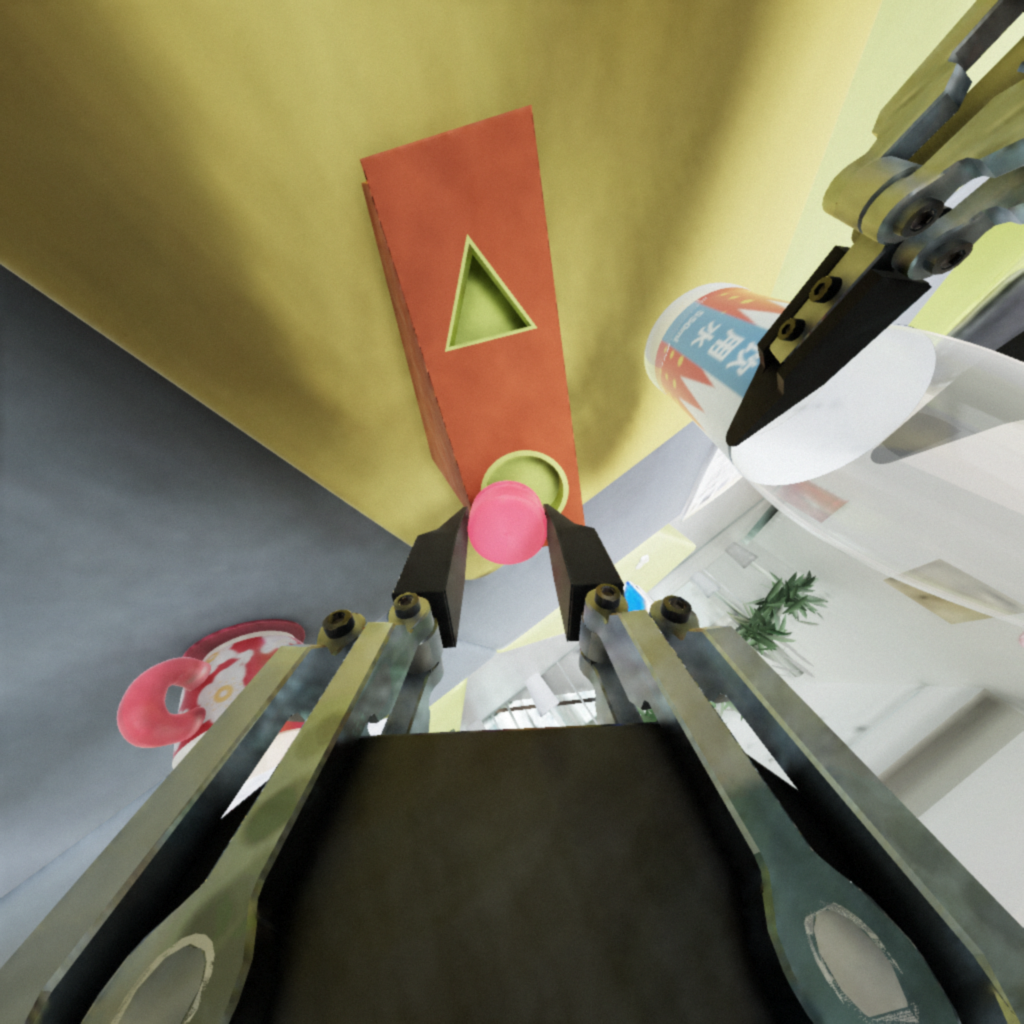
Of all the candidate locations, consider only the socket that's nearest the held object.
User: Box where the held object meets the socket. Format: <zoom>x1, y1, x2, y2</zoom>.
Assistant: <zoom>410, 370, 620, 580</zoom>
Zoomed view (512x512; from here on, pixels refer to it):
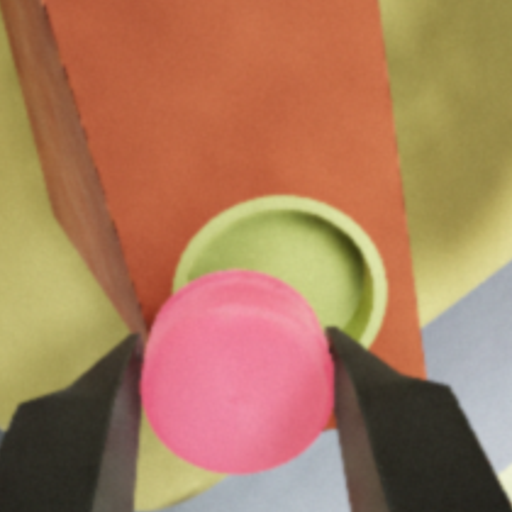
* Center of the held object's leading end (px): (236, 350)
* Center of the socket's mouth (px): (279, 301)
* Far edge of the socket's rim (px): (285, 383)
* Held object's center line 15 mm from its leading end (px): (238, 391)
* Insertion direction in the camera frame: [-0.02, -0.45, 0.89]
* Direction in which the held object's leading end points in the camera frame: [-0.04, -0.44, 0.90]
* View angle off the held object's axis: 27°
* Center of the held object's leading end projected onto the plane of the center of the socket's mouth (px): (236, 334)
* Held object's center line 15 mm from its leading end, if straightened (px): (237, 392)
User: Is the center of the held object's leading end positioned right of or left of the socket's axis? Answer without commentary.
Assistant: Left
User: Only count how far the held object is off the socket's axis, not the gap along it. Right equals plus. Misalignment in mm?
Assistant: -8.7 mm
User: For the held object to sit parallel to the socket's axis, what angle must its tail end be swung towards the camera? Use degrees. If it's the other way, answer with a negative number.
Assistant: 0
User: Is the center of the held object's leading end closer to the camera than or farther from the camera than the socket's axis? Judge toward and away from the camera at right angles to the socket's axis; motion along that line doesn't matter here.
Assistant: Farther
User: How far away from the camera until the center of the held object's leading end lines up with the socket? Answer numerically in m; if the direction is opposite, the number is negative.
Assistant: -0.0062
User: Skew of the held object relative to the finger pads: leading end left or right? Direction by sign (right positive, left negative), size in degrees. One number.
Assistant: -1
